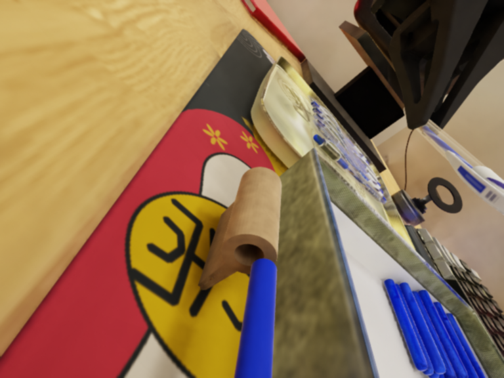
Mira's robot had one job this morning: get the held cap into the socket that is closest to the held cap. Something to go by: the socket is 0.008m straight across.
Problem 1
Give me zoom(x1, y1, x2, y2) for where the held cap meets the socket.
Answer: zoom(150, 168, 360, 378)
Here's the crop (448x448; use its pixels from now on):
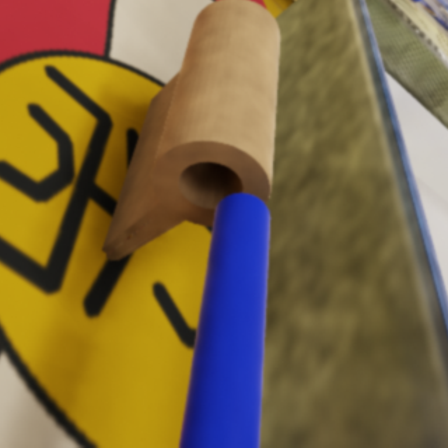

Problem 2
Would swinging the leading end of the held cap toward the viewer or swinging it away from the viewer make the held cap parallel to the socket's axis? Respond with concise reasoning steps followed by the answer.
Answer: If it were straight, the held cap would be seen about 48° from end-on
It's seen about 44° from end-on
Its tail end leans 48 - 44 = 4° toward the viewer, so its leading end points away from the viewer
Answer: Toward

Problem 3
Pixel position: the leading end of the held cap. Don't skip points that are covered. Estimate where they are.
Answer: (242, 212)

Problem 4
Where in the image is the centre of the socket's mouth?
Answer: (210, 186)

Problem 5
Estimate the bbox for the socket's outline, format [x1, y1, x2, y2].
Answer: [178, 162, 242, 208]

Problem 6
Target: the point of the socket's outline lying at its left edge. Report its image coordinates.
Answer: (178, 181)

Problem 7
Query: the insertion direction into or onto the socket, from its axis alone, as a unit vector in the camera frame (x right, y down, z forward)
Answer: [0.11, -0.54, 0.83]

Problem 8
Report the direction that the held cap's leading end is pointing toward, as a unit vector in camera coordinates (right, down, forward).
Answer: [0.11, -0.48, 0.87]

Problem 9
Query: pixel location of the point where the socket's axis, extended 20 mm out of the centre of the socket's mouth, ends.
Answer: (185, 335)

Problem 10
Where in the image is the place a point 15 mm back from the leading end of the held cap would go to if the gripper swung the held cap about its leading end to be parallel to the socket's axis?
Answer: (230, 327)

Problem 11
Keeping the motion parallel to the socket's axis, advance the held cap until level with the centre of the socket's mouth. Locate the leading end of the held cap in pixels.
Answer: (245, 190)
